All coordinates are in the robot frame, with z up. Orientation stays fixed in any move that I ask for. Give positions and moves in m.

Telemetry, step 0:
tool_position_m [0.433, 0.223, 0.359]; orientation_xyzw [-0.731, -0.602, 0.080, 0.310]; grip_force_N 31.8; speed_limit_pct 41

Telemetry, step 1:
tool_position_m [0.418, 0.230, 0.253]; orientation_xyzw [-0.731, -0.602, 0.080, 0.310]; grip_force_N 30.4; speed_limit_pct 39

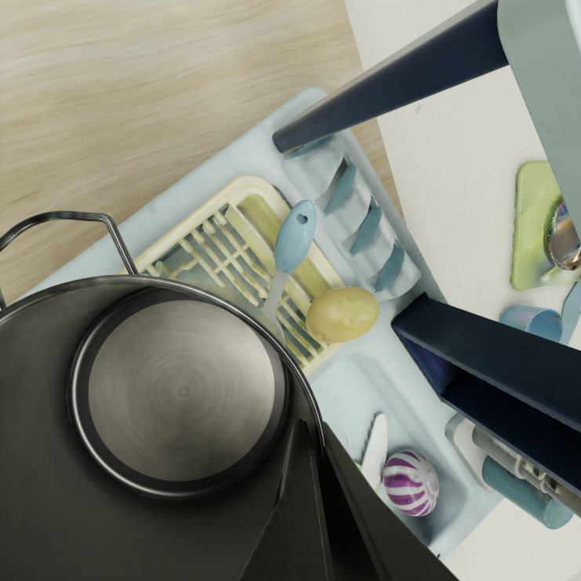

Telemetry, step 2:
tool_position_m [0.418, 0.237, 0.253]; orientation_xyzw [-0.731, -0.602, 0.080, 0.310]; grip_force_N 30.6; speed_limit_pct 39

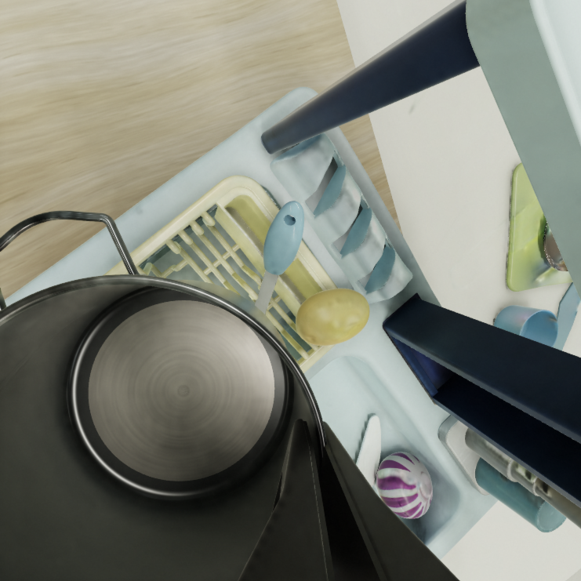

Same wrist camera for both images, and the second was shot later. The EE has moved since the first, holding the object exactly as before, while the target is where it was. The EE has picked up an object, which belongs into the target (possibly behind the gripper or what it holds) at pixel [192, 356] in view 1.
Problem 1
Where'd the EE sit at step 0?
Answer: [0.433, 0.223, 0.359]

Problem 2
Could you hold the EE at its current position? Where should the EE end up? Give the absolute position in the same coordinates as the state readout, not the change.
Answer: [0.418, 0.237, 0.253]
